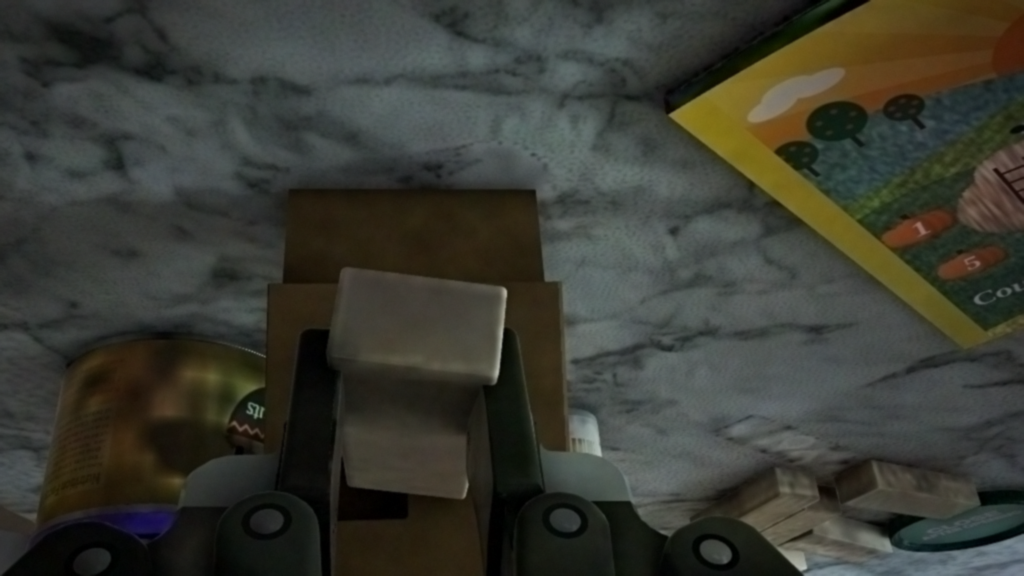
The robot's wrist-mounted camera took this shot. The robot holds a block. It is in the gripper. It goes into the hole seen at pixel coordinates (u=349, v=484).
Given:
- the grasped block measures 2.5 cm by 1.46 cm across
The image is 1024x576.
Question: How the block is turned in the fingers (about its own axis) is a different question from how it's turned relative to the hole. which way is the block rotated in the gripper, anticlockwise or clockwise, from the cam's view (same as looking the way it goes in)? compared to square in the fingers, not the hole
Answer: clockwise
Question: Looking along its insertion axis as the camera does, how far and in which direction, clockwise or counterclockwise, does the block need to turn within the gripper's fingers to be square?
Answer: It needs to turn 7.0° counterclockwise in the fingers.
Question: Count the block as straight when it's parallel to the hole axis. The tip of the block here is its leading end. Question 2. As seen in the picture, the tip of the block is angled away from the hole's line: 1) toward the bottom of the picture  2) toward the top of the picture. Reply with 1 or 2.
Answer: 1
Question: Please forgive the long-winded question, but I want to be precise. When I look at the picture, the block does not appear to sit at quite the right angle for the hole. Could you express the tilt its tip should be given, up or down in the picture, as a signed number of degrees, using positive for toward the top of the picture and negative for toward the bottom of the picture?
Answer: +11.2°
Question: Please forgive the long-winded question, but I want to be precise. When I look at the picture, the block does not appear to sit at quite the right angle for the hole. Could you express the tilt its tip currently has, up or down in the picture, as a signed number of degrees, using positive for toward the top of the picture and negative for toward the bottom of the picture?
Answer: -11.2°
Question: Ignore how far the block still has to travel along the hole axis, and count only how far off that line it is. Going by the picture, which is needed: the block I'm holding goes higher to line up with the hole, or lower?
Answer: lower
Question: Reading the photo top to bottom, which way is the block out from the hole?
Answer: Toward the top
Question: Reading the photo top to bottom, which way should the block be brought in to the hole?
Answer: Toward the bottom
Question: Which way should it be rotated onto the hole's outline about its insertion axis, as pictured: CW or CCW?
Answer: CCW
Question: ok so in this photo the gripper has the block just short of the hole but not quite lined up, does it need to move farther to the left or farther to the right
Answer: farther to the left
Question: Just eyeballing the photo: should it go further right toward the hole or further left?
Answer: It should go further left.
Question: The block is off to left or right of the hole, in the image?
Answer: Right
